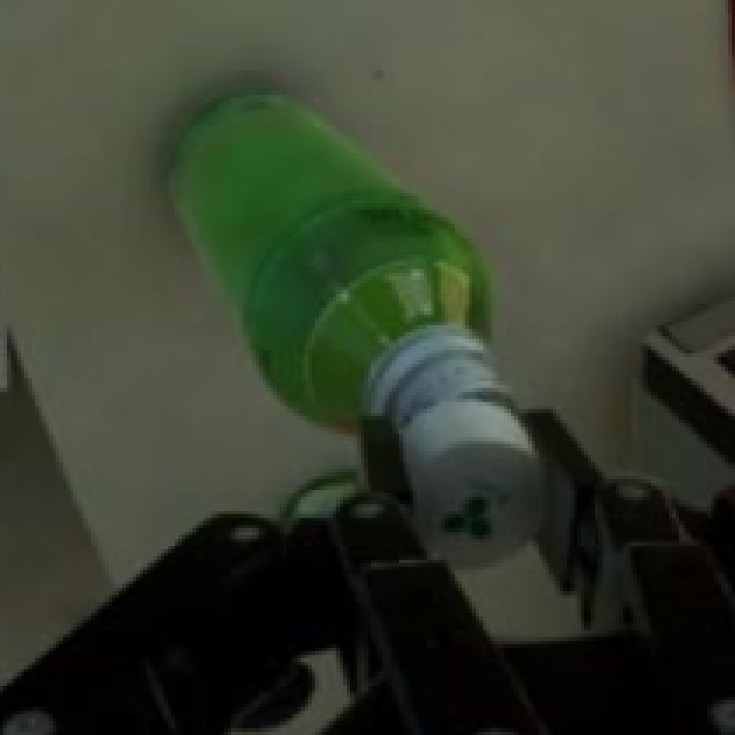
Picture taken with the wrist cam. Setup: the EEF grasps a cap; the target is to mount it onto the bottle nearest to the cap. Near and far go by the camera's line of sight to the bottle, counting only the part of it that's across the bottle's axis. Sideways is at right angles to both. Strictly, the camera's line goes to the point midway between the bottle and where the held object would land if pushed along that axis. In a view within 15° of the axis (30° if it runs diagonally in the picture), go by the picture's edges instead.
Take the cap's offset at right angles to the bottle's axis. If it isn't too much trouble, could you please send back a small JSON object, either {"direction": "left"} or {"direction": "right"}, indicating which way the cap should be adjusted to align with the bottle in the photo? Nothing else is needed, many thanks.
{"direction": "right"}
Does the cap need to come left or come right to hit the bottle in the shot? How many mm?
Right, 4.9 mm
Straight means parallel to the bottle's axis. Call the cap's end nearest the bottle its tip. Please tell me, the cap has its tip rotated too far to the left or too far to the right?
Too far to the right.
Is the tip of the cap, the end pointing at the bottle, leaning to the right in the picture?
Yes
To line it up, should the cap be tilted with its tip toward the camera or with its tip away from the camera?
Tilt it 16.5° with its tip toward the camera.
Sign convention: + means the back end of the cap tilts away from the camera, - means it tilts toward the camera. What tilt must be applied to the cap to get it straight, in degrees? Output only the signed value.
+16.5
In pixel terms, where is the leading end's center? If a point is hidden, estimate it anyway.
(459, 464)
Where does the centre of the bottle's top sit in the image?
(471, 440)
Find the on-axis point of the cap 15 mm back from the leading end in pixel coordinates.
(472, 503)
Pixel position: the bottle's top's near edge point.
(444, 404)
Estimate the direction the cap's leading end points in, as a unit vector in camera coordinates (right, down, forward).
[0.02, -0.34, 0.94]
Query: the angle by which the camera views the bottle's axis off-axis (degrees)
45.2 degrees
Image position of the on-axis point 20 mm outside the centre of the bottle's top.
(516, 498)
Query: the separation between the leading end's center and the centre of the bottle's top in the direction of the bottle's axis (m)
0.0048 m
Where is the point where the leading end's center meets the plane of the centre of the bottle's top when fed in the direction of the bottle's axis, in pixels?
(449, 451)
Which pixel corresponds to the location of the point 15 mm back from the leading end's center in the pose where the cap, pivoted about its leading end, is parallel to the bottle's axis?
(493, 509)
